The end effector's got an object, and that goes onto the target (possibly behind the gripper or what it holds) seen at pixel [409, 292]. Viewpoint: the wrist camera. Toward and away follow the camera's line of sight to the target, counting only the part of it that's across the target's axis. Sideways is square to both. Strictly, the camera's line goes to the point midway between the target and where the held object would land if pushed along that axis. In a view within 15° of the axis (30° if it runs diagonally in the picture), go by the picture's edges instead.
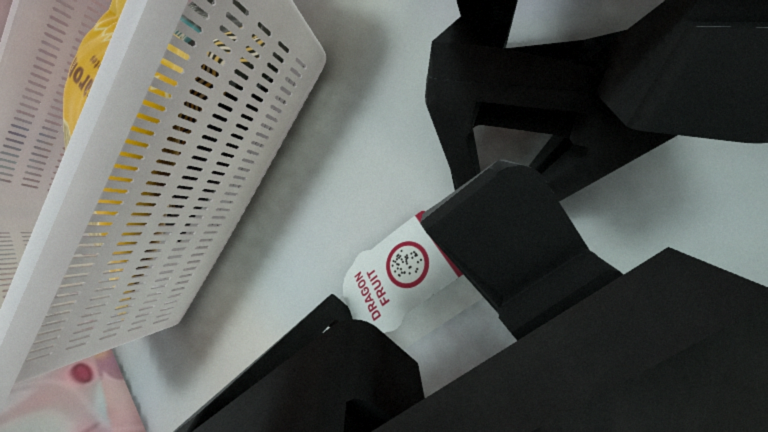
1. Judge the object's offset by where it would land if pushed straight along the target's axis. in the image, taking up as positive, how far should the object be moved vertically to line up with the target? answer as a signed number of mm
-11.0 mm

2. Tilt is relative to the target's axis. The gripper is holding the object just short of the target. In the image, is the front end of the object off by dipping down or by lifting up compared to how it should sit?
down

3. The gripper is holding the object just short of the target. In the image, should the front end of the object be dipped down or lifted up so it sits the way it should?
up

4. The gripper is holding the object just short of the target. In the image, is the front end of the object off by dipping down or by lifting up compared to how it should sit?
down
